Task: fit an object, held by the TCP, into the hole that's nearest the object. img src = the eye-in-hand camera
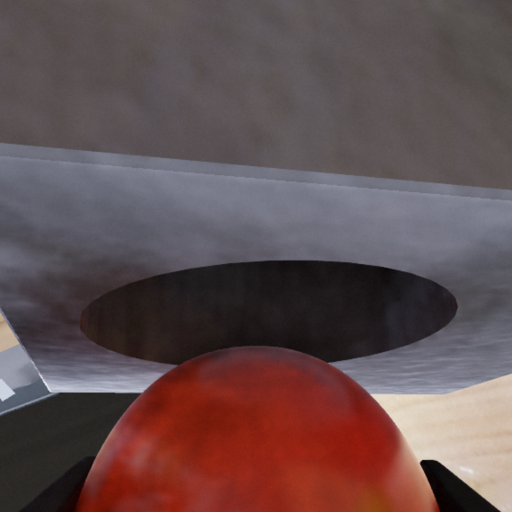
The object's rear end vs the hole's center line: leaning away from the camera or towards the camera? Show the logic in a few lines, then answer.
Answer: If it were straight, the object would be seen about 76° from end-on
It's seen about 82° from end-on
Its rear end leans 82 - 76 = 6° away from the camera, so its leading end points towards the camera
Answer: away
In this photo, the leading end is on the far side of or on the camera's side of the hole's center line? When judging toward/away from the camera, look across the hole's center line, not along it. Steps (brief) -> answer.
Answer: Leading end at [250, 348], hole at [266, 330]
Gap along the axis ≈ 2.4 mm
Pushed straight in, it lands at [249, 335]
Its miss has a component of 3.8 px away from the camera
Scale that way ≈ 1.5 px/mm
Offset = 3.8 / 1.5 = 2.5 mm
Answer: far side
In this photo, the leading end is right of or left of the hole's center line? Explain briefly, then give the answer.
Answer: Leading end at [250, 348], hole at [266, 330]
Gap along the axis ≈ 2.4 mm
Pushed straight in, it lands at [249, 335]
Its miss has a component of 17.1 px left
Scale that way ≈ 5.62 px/mm
Offset = 17.1 / 5.62 = 3.0 mm
Answer: left
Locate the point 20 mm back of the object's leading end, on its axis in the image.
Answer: [254, 467]
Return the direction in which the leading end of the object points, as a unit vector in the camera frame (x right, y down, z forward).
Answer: [-0.03, -0.95, 0.30]
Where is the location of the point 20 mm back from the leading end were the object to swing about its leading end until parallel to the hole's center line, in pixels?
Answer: [254, 467]
